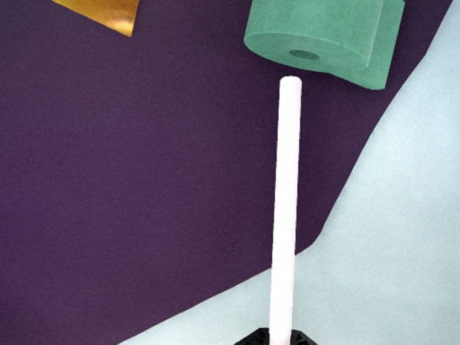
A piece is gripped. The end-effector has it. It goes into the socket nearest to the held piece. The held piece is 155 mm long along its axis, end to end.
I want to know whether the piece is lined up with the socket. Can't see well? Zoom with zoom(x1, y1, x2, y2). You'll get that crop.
zoom(240, 20, 360, 140)
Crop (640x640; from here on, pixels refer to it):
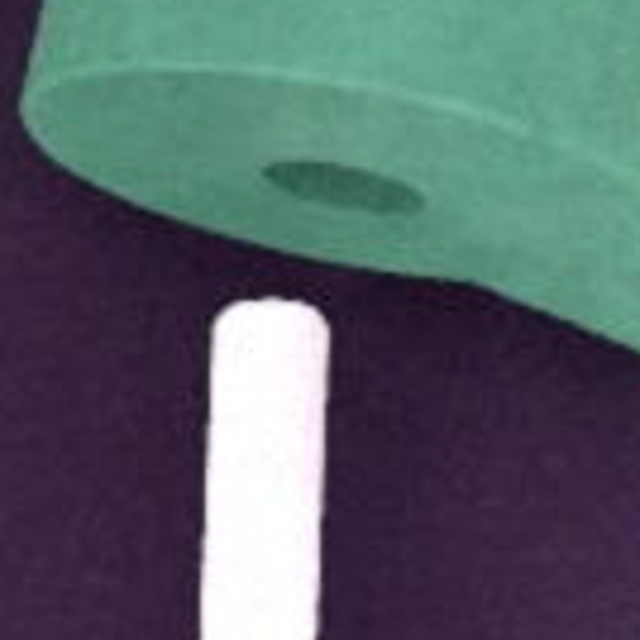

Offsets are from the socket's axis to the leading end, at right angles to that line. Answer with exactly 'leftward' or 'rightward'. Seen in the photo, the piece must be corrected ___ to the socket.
rightward

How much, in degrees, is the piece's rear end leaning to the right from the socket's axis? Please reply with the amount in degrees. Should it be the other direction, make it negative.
10.4

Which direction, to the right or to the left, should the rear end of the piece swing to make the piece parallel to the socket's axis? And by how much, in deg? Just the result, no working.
10.4 deg left

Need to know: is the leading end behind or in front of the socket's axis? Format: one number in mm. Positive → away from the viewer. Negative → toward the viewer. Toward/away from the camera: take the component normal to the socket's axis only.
1.2

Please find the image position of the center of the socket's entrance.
[343, 187]

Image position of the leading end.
[271, 312]

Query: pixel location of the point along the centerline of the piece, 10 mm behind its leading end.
[266, 442]

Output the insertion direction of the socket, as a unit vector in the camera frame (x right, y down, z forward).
[0.22, -0.97, -0.03]

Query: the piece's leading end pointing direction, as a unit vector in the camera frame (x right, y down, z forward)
[0.05, -1.00, 0.07]

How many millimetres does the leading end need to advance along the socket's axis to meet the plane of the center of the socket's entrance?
10.0 mm

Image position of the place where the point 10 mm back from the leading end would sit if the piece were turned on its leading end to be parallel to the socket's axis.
[241, 441]

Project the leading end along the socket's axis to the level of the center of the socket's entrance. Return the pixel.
[301, 183]
